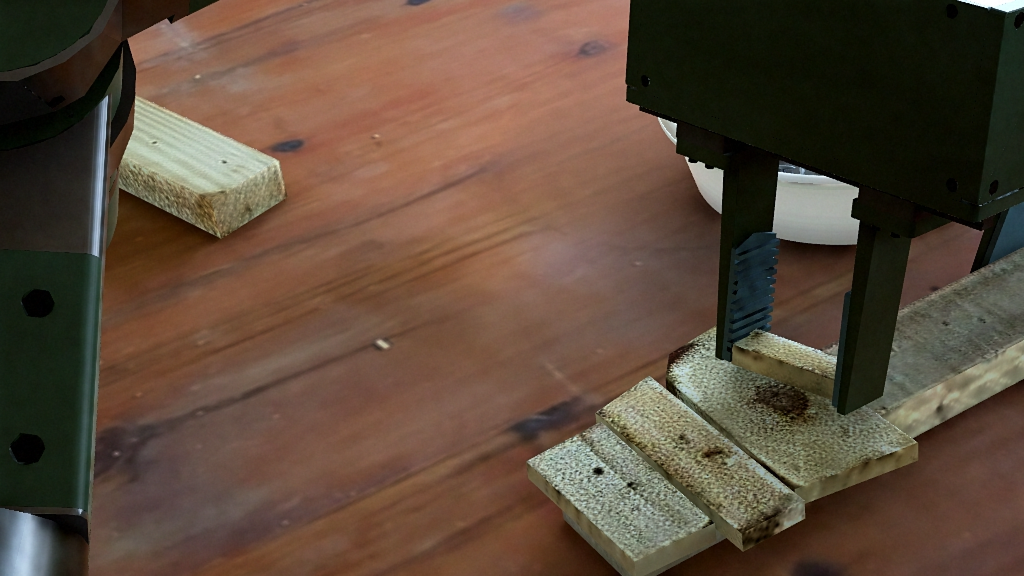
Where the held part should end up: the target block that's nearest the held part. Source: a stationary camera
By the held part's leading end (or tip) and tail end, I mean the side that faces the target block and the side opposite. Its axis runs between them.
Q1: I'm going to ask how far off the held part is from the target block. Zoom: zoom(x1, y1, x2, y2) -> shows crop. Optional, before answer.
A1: zoom(574, 126, 1024, 576)
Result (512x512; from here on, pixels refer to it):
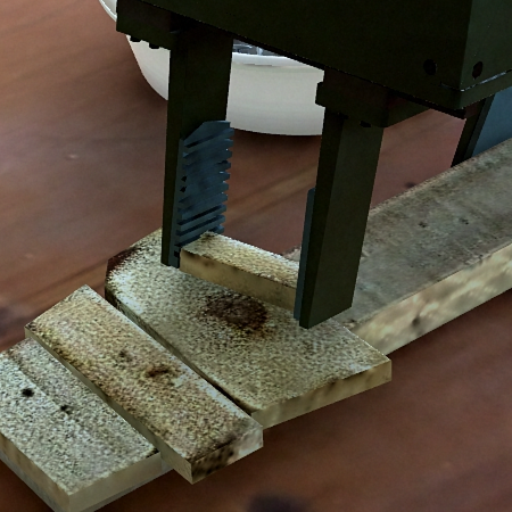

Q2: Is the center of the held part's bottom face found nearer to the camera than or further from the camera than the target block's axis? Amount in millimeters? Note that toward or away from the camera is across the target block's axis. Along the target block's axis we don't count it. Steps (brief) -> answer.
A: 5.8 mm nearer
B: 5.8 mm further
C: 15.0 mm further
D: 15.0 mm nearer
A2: Leading end at x=255, y=284, target block at x=226, y=309
Gap along the axis ≈ 5.5 mm
Pushed straight on, it lands at x=256, y=297
Its miss has a component of 10.8 px further from the camera
Scale that way ≈ 1.86 px/mm
Offset = 10.8 / 1.86 = 5.8 mm
Answer: B

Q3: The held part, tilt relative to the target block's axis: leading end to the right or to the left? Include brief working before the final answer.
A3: Leading end at x=255, y=284
10 mm back along its center line: x=257, y=258
If it were straight, that would be at x=254, y=260
The difference has a component of 3.3 px to the right
At about 3.08 px/mm, that's 3.3 / 3.08 = 1.1 mm
Its tail end leans asin(1.1 / 10) = 6° that way, so its leading end points to the left
Answer: left

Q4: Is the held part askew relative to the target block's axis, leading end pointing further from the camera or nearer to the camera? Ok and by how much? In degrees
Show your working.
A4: Leading end at x=255, y=284
10 mm back along its center line: x=257, y=258
If it were straight, that would be at x=254, y=260
The difference has a component of 2.5 px further from the camera
At about 1.83 px/mm, that's 2.5 / 1.83 = 1.4 mm
Its tail end leans asin(1.4 / 10) = 8° that way, so its leading end points nearer to the camera
Answer: 8 degrees nearer

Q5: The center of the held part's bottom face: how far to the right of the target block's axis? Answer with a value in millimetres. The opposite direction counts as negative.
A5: +10.1

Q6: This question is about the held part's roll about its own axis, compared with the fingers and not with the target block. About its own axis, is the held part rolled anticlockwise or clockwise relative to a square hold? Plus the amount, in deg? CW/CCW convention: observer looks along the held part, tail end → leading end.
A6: 7 degrees anticlockwise

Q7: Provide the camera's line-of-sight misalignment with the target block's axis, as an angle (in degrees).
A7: 52

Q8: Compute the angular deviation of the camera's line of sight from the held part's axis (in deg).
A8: 61

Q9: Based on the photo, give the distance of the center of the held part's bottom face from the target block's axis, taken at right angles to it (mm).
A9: 11.6
